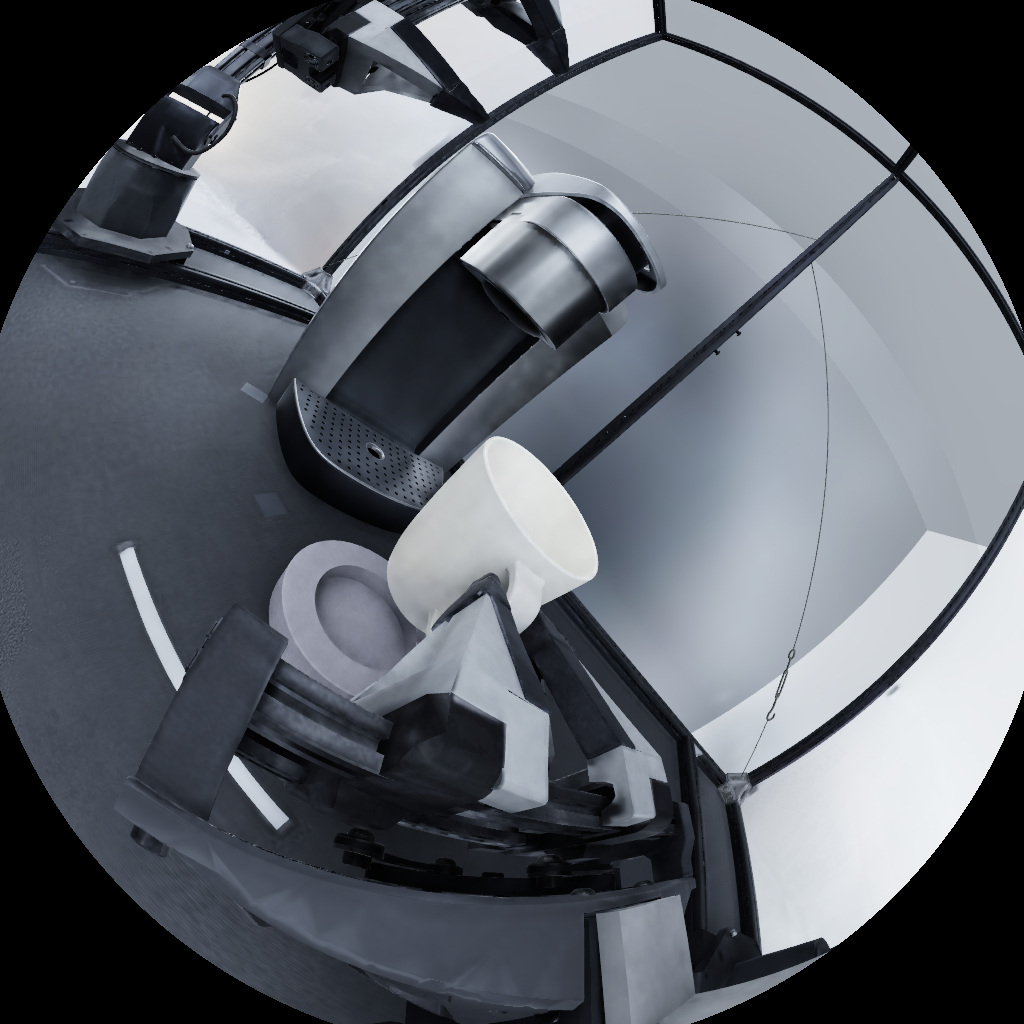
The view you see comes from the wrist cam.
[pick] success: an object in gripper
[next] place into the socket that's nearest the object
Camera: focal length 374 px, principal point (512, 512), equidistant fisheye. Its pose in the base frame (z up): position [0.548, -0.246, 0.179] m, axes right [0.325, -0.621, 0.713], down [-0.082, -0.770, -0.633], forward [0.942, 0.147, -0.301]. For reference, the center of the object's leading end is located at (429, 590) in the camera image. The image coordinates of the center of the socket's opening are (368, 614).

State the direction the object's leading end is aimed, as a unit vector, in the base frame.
[0.10, 0.08, -0.99]
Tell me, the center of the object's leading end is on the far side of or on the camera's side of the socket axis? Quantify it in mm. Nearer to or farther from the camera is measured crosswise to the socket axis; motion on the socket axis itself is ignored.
Far side, 17 mm
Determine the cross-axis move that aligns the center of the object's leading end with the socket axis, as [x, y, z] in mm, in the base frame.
[-18.7, 10.0, 0.0]
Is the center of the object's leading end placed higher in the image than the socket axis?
No
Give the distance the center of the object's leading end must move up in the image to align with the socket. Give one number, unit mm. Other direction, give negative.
+13
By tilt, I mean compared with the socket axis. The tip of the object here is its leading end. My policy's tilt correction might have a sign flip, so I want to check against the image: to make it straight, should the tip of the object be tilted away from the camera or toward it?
The tip should be tilted toward the camera.
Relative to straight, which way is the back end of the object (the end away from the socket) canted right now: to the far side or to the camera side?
Camera side
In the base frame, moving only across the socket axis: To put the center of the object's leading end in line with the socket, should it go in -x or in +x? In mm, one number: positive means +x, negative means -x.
-19
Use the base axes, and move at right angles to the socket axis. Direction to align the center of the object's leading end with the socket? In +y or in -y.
+y
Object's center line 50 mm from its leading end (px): (490, 545)
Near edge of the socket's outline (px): (334, 644)
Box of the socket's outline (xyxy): [314, 565, 416, 669]
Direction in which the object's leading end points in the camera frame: [-0.73, 0.56, 0.41]
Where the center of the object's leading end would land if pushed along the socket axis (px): (397, 618)
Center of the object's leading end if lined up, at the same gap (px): (400, 584)
